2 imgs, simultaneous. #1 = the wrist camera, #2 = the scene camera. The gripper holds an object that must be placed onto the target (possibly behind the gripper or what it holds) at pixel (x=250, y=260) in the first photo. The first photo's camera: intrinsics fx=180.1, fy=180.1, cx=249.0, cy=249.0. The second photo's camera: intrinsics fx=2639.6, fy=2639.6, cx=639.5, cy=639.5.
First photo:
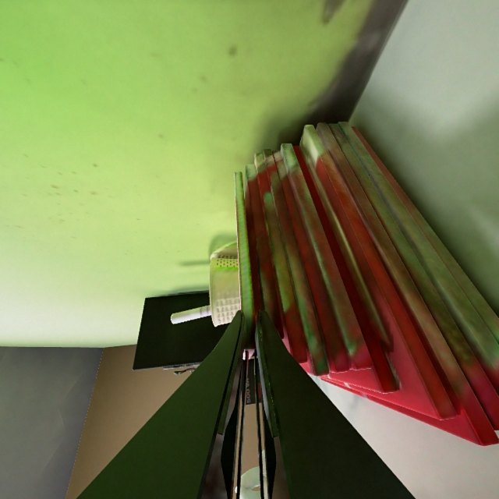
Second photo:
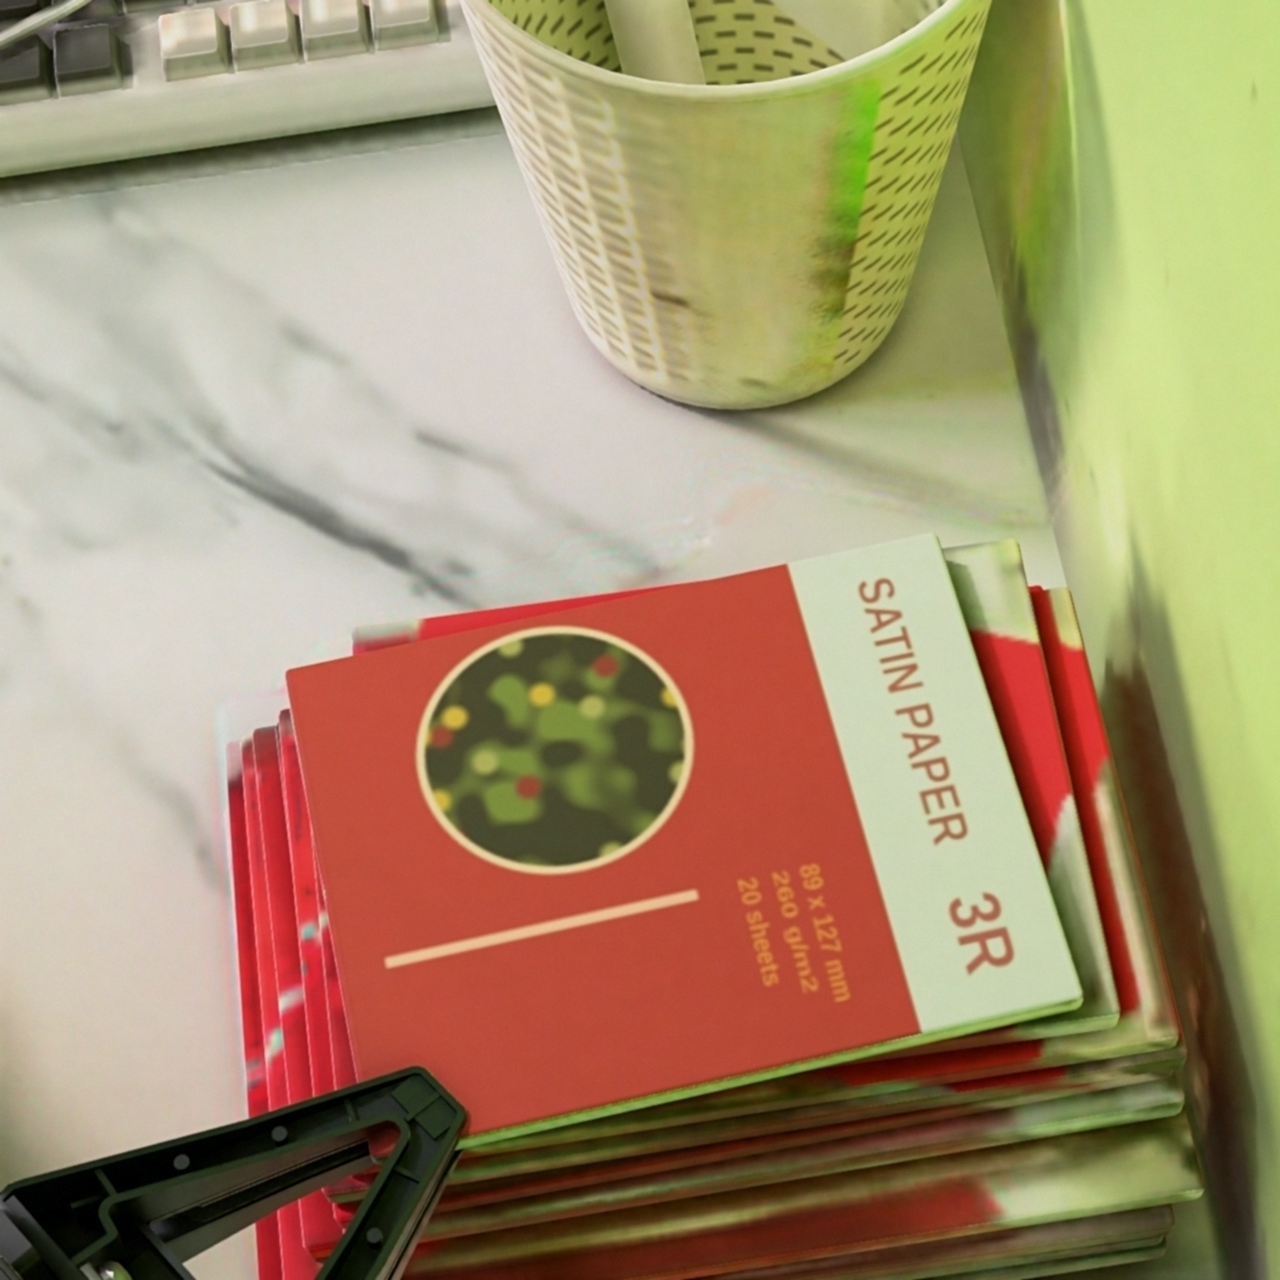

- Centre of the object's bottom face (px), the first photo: (246, 268)
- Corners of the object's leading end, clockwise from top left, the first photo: (242, 170), (258, 348), (250, 359), (242, 241)
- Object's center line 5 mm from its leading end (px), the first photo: (240, 268)
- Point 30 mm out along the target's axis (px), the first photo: (219, 262)
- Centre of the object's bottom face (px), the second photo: (670, 840)
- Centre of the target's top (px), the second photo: (718, 811)
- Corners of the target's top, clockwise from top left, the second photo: (348, 624), (1018, 533), (1124, 1015), (388, 1116)
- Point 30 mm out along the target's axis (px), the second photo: (714, 749)
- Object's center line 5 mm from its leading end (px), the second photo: (670, 830)
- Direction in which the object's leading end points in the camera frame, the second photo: [0.03, 0.46, 0.89]
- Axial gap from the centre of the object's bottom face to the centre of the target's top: 5.2 mm
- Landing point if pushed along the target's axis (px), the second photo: (671, 850)
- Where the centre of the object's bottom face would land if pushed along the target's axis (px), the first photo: (252, 267)

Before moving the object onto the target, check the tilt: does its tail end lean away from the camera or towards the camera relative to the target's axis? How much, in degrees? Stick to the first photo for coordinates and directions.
1° away

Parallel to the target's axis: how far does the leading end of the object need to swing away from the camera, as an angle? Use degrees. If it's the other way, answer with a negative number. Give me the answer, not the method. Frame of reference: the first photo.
1

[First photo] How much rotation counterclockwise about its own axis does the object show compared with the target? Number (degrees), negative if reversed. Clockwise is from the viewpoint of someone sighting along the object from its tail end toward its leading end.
6

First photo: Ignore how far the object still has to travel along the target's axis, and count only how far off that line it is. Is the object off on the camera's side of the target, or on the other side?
the camera's side

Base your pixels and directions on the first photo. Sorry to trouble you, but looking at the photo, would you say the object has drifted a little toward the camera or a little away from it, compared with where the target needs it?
toward

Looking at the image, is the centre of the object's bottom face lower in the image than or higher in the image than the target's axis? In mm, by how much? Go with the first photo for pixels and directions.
6.8 mm lower

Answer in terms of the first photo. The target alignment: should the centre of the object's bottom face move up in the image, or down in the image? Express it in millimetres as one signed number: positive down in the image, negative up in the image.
-6.8

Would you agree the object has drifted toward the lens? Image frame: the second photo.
Yes

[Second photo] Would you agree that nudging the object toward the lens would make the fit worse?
Yes

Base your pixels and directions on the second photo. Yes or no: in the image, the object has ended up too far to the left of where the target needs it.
Yes
